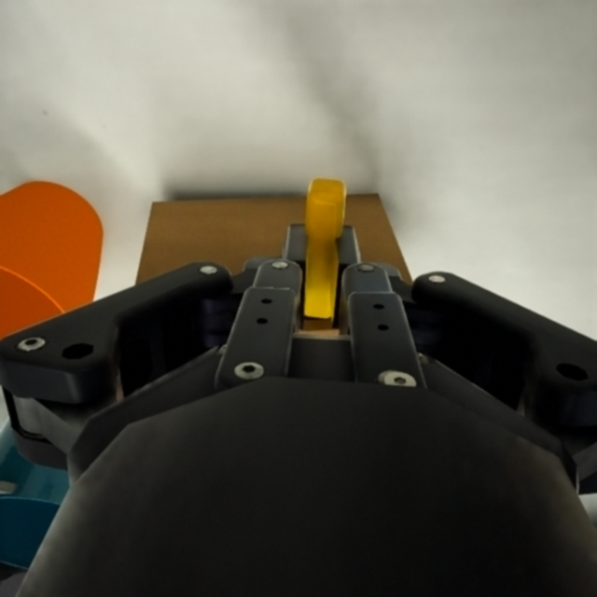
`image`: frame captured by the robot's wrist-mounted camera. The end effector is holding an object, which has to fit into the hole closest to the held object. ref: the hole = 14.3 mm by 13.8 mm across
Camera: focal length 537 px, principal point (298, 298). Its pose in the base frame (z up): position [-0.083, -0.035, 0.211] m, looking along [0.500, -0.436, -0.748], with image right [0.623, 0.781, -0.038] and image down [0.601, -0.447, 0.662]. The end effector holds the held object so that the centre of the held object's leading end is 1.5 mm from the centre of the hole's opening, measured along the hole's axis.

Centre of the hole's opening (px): (317, 307)
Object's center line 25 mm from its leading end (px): (321, 257)
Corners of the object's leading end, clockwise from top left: (305, 298), (334, 301), (331, 321), (302, 318)
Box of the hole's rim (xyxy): [297, 294, 337, 320]
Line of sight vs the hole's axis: 48°
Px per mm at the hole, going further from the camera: 1.8
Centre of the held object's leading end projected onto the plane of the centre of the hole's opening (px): (318, 312)
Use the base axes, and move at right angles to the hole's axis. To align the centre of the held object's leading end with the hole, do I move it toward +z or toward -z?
-z
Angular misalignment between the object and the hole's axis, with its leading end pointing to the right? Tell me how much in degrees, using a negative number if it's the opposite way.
-1
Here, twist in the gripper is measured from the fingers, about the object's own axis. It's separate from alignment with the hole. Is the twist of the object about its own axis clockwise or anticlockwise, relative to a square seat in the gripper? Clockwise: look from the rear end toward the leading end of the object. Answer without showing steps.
Clockwise
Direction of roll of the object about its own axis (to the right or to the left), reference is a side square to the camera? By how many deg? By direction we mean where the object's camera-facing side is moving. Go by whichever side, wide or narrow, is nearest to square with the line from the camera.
3° left
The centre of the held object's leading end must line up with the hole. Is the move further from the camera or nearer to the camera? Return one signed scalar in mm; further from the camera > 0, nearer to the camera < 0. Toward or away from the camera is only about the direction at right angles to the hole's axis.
3
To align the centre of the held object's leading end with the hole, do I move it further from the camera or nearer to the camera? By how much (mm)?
3 mm further
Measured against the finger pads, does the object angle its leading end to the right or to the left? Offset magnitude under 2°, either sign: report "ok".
ok
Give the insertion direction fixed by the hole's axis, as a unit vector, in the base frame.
[0.77, -0.63, 0.00]
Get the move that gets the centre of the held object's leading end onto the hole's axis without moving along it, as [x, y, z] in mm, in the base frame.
[-0.3, -0.3, -2.9]
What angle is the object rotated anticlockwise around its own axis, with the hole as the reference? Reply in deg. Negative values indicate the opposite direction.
-13
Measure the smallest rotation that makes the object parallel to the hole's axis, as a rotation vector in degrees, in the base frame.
[-1, -1, 1]
